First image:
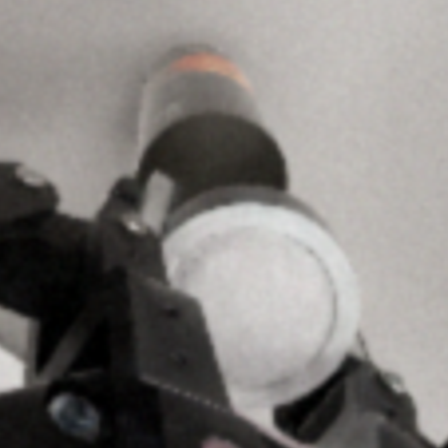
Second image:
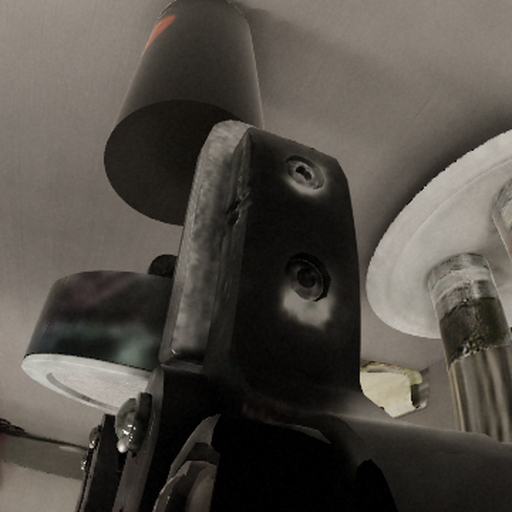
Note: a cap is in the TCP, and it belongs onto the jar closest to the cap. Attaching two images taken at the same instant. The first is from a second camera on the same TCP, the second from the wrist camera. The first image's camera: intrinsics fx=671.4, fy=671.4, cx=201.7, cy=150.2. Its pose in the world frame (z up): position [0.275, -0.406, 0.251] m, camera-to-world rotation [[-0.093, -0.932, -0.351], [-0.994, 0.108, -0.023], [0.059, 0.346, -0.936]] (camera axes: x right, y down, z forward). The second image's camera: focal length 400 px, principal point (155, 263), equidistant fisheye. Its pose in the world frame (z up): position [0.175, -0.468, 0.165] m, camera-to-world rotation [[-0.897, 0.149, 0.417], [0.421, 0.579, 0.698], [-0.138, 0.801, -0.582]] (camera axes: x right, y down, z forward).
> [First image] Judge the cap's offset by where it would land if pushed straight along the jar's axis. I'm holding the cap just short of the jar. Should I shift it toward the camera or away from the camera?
I should shift it toward the camera.

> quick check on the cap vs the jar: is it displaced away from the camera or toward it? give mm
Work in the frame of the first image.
away from the camera, 2 mm

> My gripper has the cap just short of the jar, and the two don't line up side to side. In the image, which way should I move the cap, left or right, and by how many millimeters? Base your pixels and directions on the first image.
Left, 3 mm

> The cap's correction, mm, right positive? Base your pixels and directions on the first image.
-3 mm

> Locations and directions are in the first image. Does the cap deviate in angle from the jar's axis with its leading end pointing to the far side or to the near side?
Far side

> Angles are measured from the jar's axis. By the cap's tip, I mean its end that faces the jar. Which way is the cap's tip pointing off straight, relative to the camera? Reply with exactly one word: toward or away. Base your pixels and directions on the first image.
away

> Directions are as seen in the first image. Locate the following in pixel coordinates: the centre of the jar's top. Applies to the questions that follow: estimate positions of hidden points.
(212, 186)

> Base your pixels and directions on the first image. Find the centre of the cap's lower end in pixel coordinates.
(244, 282)

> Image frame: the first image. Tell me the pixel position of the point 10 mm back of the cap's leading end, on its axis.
(247, 304)

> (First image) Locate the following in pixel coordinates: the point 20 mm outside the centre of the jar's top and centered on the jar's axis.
(218, 220)

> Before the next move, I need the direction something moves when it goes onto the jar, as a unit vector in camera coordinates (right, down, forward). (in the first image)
[-0.06, -0.35, 0.94]

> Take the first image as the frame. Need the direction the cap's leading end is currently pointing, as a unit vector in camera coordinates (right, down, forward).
[0.01, -0.22, 0.97]

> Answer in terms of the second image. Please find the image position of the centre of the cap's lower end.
(163, 333)

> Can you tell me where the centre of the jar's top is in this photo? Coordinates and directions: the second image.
(185, 171)

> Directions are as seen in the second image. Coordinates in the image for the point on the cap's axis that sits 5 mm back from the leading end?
(156, 361)

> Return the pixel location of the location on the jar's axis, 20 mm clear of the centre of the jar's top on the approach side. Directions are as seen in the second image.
(176, 233)

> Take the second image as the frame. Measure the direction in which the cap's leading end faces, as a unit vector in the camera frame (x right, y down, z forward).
[0.23, -0.84, 0.48]

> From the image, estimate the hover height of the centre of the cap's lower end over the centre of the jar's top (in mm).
45 mm

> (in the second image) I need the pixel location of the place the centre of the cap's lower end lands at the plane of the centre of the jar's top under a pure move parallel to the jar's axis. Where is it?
(187, 160)

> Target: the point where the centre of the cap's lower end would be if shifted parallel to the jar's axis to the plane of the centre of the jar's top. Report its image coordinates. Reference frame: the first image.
(224, 191)

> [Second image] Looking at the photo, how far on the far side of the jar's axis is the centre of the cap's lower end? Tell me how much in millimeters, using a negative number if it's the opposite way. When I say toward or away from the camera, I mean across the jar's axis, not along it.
-3

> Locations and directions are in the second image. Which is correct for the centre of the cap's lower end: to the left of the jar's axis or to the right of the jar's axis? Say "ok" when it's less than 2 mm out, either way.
ok
